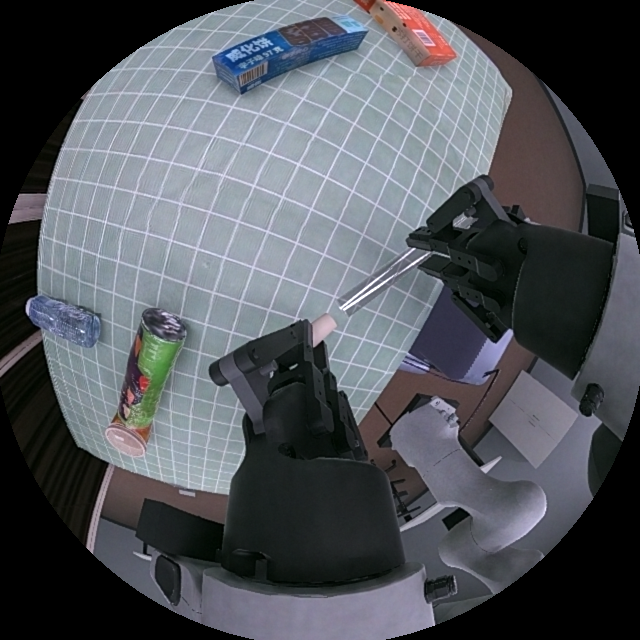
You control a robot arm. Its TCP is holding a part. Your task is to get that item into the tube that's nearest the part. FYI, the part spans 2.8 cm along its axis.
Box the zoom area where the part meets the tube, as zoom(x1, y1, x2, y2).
zoom(280, 260, 380, 360)
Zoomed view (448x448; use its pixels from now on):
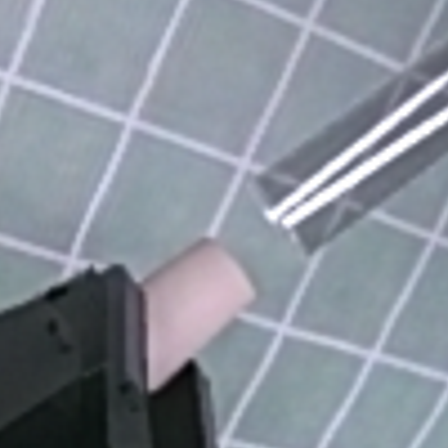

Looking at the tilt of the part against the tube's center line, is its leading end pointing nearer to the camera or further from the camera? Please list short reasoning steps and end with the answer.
If it were straight, the part would be seen about 89° from end-on
It's seen about 82° from end-on
Its rear end leans 89 - 82 = 7° nearer to the camera, so its leading end points further from the camera
Answer: further

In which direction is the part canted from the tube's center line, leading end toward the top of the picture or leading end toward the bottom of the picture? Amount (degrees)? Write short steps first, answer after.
Leading end at (232, 265)
20 mm back along its center line: (152, 329)
If it were straight, that would be at (149, 325)
The difference has a component of 4.3 px toward the bottom of the picture
At about 5.15 px/mm, that's 4.3 / 5.15 = 0.8 mm
Its rear end leans asin(0.8 / 20) = 2° that way, so its leading end points toward the top of the picture
Answer: up, 2°

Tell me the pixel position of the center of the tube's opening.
(274, 222)

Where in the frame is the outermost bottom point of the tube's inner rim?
(300, 257)

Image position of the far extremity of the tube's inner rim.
(272, 224)

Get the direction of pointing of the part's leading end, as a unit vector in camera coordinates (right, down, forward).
[0.78, -0.62, 0.10]

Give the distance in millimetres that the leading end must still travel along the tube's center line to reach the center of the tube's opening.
11.7 mm

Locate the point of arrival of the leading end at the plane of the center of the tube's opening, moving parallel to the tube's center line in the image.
(280, 229)
